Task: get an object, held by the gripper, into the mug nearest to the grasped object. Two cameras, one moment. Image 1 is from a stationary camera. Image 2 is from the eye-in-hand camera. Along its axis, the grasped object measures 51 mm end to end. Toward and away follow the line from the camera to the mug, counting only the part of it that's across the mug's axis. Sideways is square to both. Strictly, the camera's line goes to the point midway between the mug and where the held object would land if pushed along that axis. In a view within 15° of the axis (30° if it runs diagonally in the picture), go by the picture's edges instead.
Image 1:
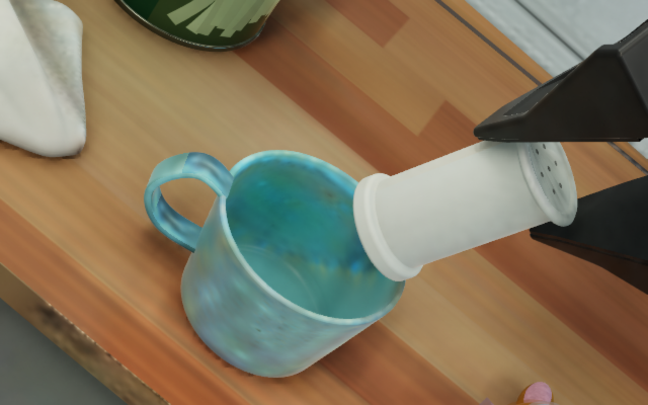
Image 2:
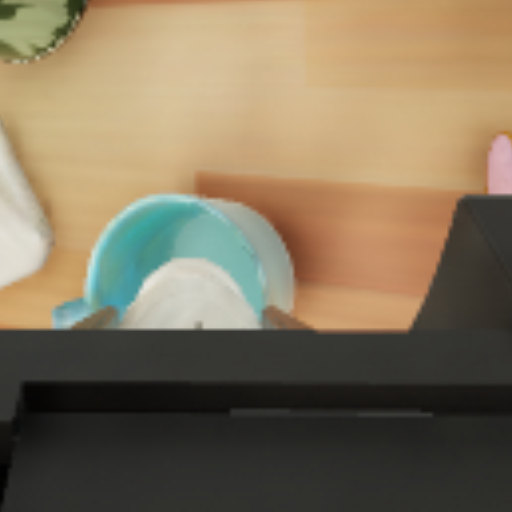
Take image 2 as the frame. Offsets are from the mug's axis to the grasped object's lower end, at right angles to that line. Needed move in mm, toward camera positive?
-12 mm
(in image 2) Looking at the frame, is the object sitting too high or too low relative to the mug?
Too low
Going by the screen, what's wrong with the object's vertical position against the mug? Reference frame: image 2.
It's low
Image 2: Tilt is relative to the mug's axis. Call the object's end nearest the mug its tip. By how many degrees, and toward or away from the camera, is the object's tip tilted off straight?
26 degrees, away from the camera.
